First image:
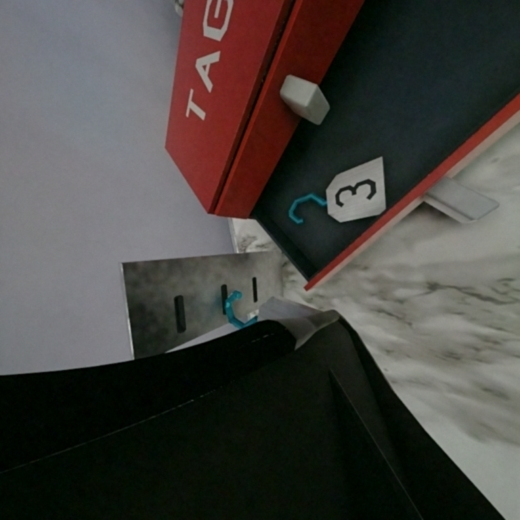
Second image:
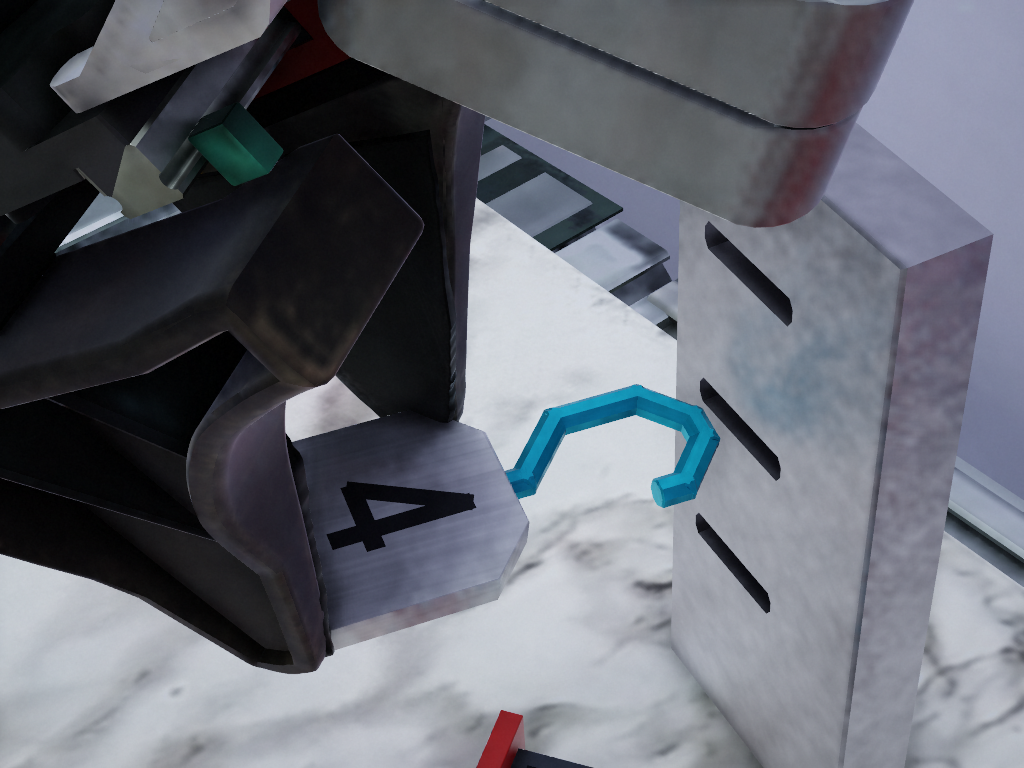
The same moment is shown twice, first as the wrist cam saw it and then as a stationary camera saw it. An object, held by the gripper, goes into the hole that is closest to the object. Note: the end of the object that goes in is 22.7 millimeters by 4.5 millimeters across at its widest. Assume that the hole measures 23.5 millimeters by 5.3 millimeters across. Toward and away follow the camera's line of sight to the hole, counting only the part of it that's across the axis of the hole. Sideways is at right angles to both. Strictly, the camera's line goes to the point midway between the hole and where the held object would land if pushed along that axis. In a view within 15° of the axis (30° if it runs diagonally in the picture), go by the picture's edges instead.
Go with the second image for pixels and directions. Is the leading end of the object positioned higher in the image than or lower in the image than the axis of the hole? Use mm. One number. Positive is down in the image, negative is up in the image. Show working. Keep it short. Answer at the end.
Leading end at (711, 426), hole at (739, 428)
Gap along the axis ≈ 4.5 mm
Pushed straight in, it lands at (735, 416)
Its miss has a component of 12.0 px up in the image
Scale that way ≈ 6.25 px/mm
Offset = 12.0 / 6.25 = 1.9 mm
Answer: -1.9

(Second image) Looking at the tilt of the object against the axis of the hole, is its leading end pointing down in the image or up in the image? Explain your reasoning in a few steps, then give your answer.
Leading end at (711, 426)
50 mm back along its center line: (416, 512)
If it were straight, that would be at (429, 543)
The difference has a component of 33.2 px up in the image
At about 6.63 px/mm, that's 33.2 / 6.63 = 5.0 mm
Its tail end leans asin(5.0 / 50) = 6° that way, so its leading end points down in the image
Answer: Down

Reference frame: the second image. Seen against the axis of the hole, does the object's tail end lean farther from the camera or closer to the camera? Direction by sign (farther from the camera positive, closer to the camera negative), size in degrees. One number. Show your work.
Leading end at (711, 426)
50 mm back along its center line: (416, 512)
If it were straight, that would be at (429, 543)
The difference has a component of 1.9 px farther from the camera
At about 1.63 px/mm, that's 1.9 / 1.63 = 1.2 mm
Its tail end leans asin(1.2 / 50) = 1° that way, so its leading end points closer to the camera
Answer: 1

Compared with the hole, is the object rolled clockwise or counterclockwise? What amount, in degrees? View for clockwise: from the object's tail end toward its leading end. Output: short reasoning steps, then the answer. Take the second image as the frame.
Across its leading end, its midline runs from (698, 405) to (723, 448)
Matched to the hole, that would run from (698, 409) to (724, 444)
So it's rolled about 11° clockwise
Answer: 11 degrees clockwise
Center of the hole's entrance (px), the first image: (224, 299)
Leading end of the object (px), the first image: (226, 303)
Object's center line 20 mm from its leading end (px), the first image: (243, 312)
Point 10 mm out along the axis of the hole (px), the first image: (232, 302)
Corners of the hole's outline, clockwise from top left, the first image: (220, 285), (226, 283), (229, 313), (223, 315)
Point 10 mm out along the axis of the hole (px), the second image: (685, 450)
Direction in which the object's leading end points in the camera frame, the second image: [0.92, -0.25, 0.29]
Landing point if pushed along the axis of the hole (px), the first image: (223, 301)
